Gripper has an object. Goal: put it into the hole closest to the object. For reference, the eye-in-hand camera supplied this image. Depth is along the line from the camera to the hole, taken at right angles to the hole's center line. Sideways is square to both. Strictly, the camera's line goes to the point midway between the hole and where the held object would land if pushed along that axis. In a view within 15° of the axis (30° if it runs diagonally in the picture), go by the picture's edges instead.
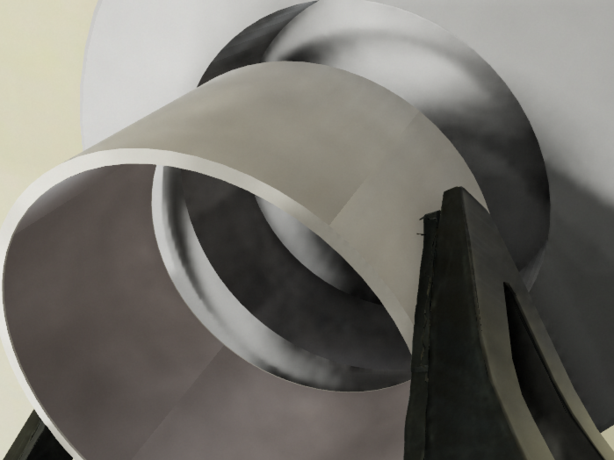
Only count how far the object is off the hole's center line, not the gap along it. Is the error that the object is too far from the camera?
Yes
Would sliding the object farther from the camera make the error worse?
Yes
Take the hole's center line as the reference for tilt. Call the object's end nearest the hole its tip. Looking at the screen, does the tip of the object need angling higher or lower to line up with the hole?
Lower
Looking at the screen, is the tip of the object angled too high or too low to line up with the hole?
Too high
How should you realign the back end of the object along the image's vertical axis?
Tilt it up
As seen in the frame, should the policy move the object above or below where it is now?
Above
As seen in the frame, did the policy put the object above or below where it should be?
Below
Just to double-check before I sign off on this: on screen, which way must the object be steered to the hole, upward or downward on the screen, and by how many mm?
Upward, 0.9 mm
